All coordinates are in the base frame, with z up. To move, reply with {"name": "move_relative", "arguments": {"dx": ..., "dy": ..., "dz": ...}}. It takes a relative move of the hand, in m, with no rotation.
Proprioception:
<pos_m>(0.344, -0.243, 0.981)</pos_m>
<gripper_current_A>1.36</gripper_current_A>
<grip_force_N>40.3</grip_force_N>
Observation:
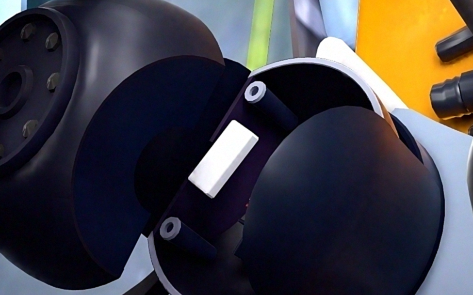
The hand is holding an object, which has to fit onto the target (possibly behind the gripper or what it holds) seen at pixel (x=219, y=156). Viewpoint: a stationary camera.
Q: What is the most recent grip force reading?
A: 40.3 N
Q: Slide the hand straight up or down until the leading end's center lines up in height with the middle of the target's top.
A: {"name": "move_relative", "arguments": {"dx": 0.000, "dy": 0.000, "dz": -0.043}}
